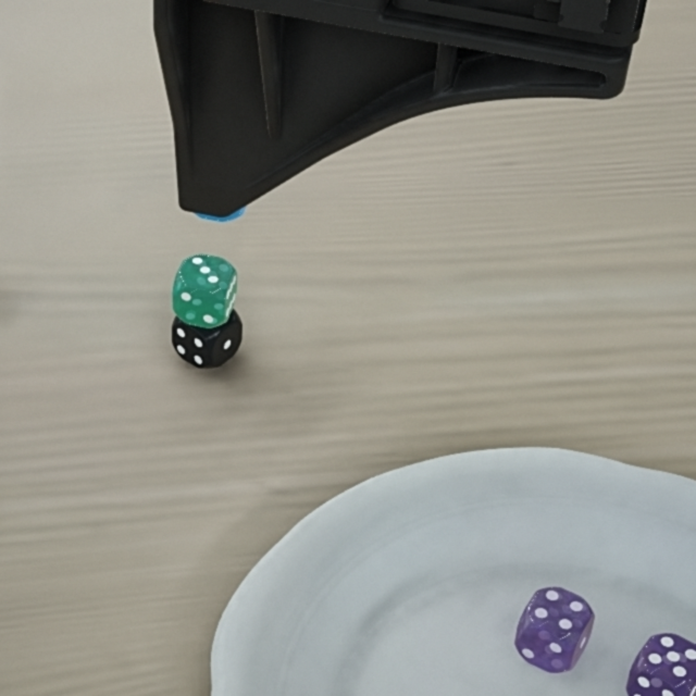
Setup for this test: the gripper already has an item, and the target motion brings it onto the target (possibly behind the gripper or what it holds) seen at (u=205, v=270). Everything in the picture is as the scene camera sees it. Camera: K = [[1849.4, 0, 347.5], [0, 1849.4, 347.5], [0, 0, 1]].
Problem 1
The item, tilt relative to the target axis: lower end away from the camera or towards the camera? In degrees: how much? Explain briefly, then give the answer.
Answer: Lower end at (219, 205)
10 mm back along its center line: (219, 173)
If it were straight, that would be at (219, 173)
The difference has a component of 0.1 px away from the camera
At about 2.47 px/mm, that's 0.1 / 2.47 = 0.0 mm
Its back end leans asin(0.0 / 10) = 0° that way
Answer: 0°
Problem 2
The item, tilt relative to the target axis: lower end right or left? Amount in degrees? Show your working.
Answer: Lower end at (219, 205)
10 mm back along its center line: (219, 173)
If it were straight, that would be at (219, 173)
The difference has a component of 0.5 px left
At about 4.11 px/mm, that's 0.5 / 4.11 = 0.1 mm
Its back end leans asin(0.1 / 10) = 1° that way, so its lower end points right
Answer: Right, 1°
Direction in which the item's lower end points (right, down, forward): [-0.05, 0.74, 0.67]
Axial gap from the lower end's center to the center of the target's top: 21.3 mm
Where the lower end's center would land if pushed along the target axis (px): (218, 272)
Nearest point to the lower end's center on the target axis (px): (205, 203)
